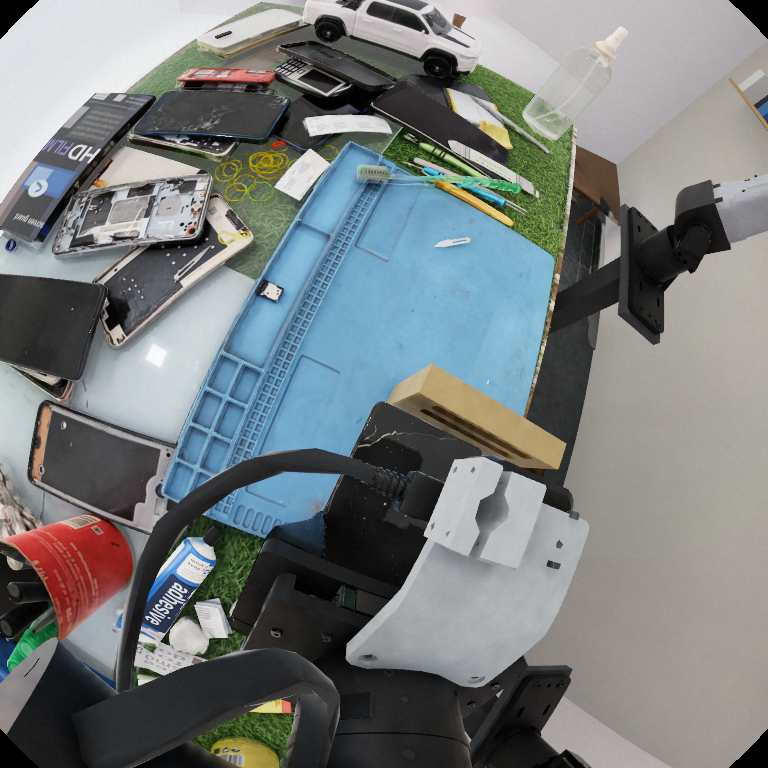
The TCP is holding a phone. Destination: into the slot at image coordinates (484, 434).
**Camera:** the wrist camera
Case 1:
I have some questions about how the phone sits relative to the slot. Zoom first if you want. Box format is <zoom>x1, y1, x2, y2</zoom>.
<zoom>280, 240, 670, 630</zoom>
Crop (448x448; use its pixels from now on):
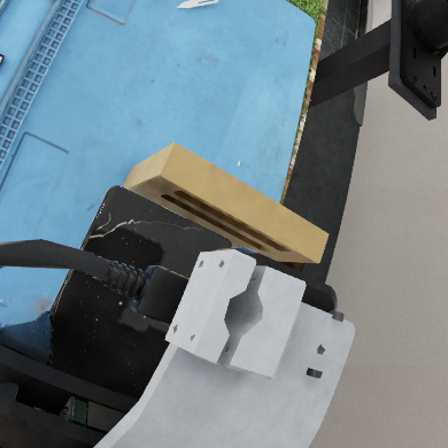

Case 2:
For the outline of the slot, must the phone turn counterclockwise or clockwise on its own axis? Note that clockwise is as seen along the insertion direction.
Clockwise

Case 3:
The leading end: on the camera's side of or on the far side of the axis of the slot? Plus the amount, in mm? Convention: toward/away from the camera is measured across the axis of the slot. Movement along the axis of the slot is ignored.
Can't tell exactly from this view: probably between 14 mm to the camera's side and 3 mm to the camera's side. I'd look again from closer, or from another side.

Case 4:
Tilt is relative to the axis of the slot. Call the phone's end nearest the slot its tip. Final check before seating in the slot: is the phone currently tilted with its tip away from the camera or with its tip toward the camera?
It is tilted with its tip 4.4° toward the camera.
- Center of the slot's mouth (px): [235, 223]
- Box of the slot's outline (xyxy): [172, 190, 292, 251]
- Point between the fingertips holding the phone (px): [110, 349]
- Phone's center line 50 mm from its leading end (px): [134, 299]
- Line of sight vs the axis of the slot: 76.0°
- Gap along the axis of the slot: 10 mm
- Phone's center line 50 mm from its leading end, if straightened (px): [134, 300]
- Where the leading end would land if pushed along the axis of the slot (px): [183, 195]
